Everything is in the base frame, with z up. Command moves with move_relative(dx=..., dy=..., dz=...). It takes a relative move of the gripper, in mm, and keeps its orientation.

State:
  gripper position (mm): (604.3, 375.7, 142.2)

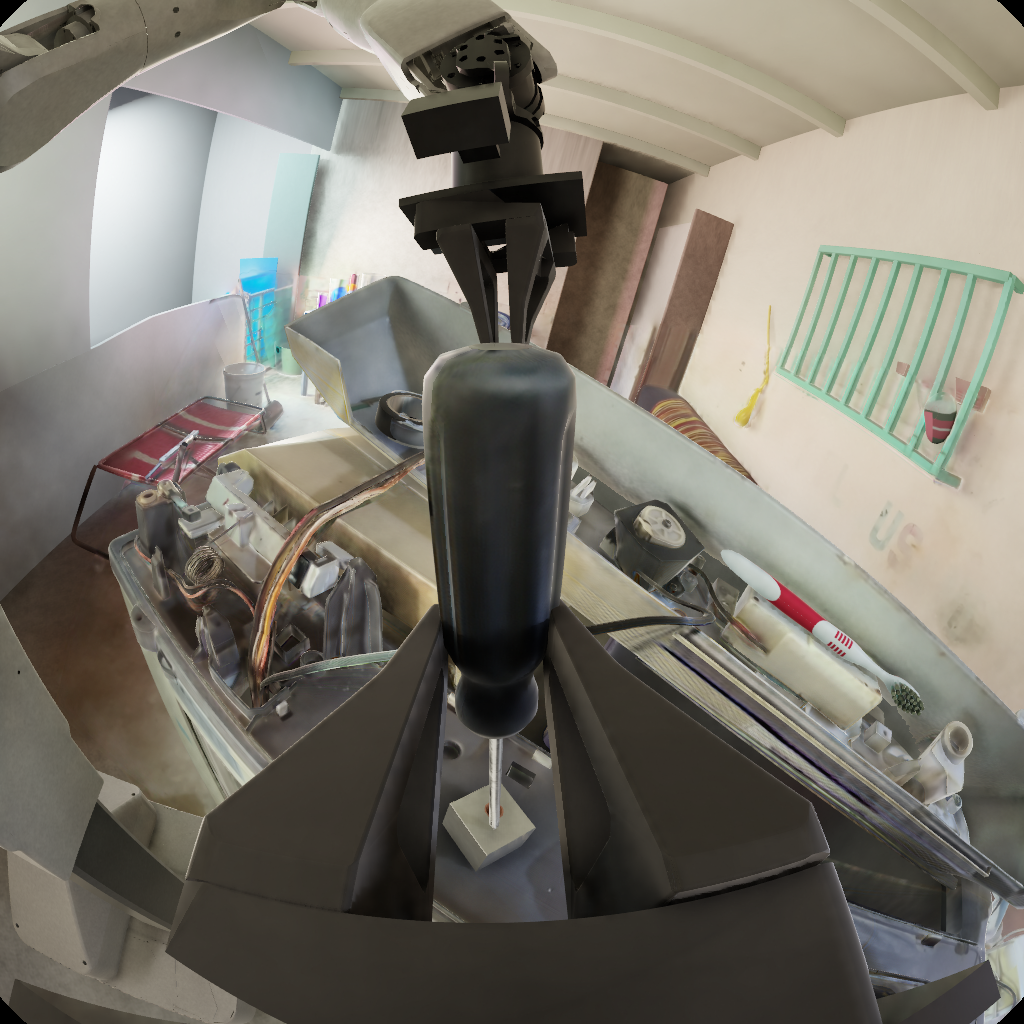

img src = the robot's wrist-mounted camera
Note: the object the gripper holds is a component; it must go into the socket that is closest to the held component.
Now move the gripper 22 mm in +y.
move_relative(dx=0.0, dy=22.0, dz=0.0)
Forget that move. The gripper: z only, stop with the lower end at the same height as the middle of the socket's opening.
move_relative(dx=0.0, dy=0.0, dz=-0.7)
